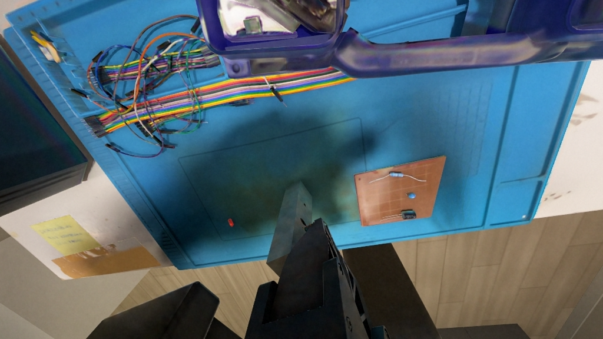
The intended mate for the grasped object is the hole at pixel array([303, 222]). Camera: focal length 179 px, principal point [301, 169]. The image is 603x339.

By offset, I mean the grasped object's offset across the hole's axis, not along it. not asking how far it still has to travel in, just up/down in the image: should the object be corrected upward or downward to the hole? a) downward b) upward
b
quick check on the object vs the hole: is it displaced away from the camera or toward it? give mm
toward the camera, 6.7 mm
